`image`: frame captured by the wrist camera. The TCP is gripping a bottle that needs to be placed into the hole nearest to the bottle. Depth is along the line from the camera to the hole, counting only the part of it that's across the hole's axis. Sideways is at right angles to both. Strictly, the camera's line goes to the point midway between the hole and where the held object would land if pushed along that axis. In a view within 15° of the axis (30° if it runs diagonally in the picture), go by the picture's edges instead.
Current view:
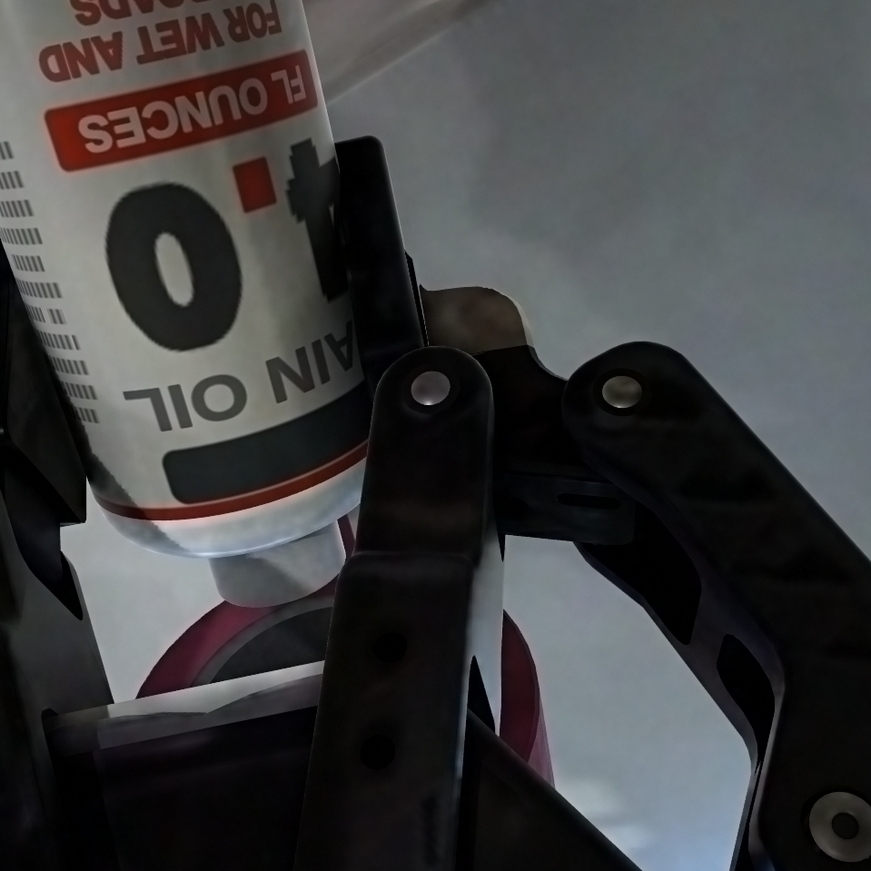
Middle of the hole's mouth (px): (326, 707)
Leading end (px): (282, 571)
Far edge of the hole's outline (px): (293, 616)
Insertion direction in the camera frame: [0.16, 0.76, 0.63]
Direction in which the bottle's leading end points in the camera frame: [0.19, 0.89, 0.40]
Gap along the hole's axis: 26.1 mm
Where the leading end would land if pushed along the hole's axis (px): (323, 684)
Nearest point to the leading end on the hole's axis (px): (284, 594)

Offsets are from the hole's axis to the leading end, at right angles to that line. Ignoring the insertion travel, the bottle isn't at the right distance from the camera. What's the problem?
It's too far from the camera.

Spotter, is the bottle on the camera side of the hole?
No

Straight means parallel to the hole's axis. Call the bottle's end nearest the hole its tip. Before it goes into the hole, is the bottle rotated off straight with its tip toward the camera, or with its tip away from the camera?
It's rotated with its tip toward the camera.

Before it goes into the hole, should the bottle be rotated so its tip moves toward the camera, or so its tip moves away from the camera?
It should be rotated so its tip moves away from the camera.
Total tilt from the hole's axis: 15 deg
